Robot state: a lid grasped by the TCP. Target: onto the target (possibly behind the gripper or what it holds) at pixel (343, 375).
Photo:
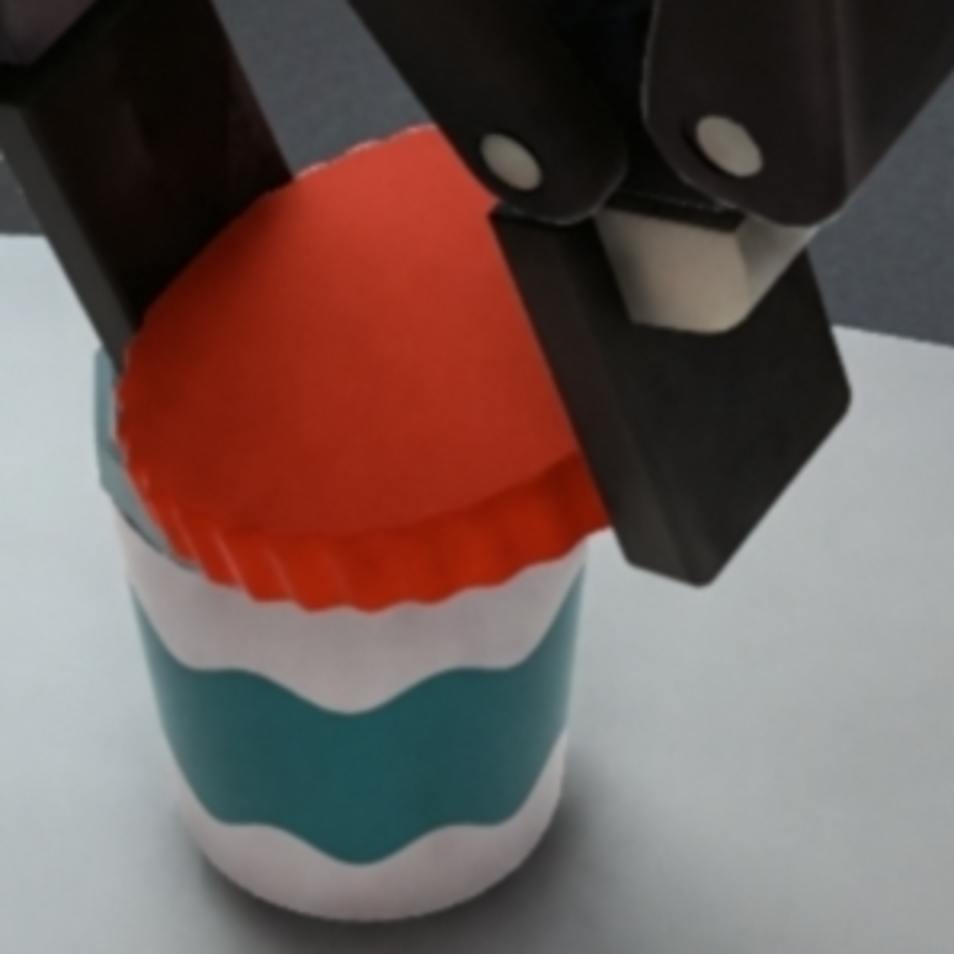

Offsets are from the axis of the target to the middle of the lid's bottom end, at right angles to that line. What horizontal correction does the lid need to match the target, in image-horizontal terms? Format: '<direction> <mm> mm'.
left 8.0 mm

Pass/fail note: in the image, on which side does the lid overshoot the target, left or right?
Right

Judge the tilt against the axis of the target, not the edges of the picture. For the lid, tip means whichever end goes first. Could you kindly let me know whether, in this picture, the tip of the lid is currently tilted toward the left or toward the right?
The tip is tilted toward the right.

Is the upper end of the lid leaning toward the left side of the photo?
Yes

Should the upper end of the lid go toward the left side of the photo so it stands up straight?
No

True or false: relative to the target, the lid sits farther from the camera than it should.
False

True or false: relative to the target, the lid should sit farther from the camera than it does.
True
